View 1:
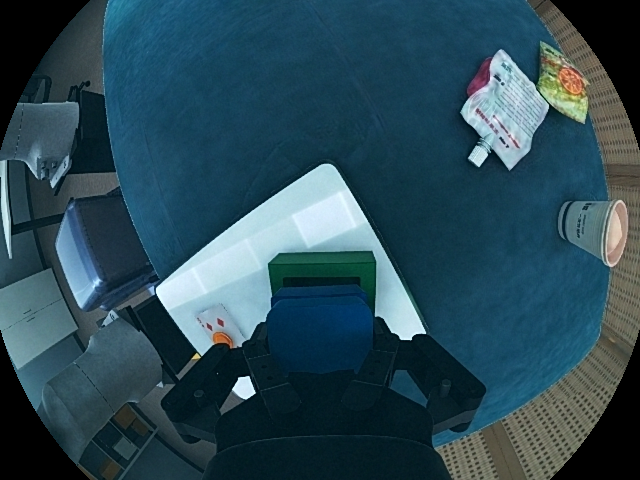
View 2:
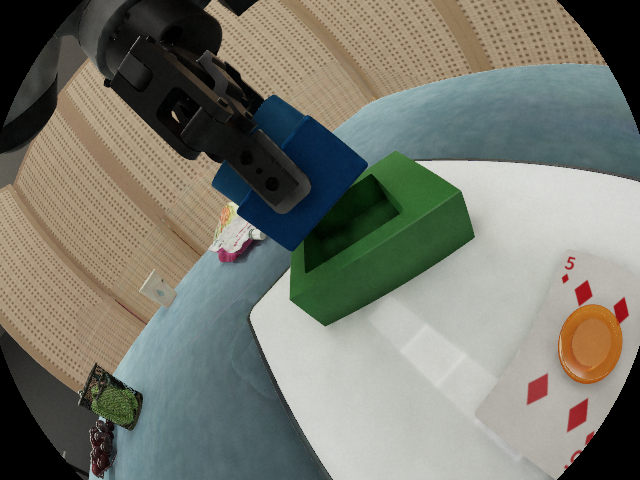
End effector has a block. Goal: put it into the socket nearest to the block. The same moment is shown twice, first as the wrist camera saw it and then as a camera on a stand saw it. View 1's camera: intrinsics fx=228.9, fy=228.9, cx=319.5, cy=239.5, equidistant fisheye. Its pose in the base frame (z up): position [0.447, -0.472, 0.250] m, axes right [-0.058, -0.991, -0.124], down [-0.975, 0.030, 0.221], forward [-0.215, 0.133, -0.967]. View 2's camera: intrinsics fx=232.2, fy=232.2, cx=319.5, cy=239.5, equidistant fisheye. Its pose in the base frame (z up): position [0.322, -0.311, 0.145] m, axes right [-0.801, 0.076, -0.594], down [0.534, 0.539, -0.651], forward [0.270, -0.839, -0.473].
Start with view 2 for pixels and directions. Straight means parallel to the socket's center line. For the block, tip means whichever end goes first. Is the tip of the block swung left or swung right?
It's swung right.

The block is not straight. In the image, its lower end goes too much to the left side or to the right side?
right

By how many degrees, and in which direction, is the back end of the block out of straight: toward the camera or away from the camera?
10°, away from the camera

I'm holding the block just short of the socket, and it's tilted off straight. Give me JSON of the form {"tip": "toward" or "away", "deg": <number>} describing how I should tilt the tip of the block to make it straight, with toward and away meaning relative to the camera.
{"tip": "away", "deg": 10}

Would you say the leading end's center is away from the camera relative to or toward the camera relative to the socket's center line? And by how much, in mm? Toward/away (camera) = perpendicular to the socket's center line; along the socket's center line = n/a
0.2 mm away
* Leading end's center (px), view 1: [320, 323]
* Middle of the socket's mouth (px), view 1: [322, 311]
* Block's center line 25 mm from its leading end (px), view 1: [320, 334]
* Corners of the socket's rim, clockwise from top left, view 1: [282, 277], [360, 276], [359, 341], [290, 339]
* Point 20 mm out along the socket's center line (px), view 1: [320, 323]
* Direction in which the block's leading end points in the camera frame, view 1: [0.00, 0.03, 1.00]
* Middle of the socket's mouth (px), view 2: [343, 216]
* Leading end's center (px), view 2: [327, 195]
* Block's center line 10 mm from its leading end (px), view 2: [315, 185]
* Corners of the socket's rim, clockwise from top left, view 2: [303, 220], [371, 173], [405, 210], [304, 274]
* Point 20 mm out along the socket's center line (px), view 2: [325, 193]
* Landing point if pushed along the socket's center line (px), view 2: [343, 215]
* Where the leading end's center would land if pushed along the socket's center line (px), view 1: [323, 311]
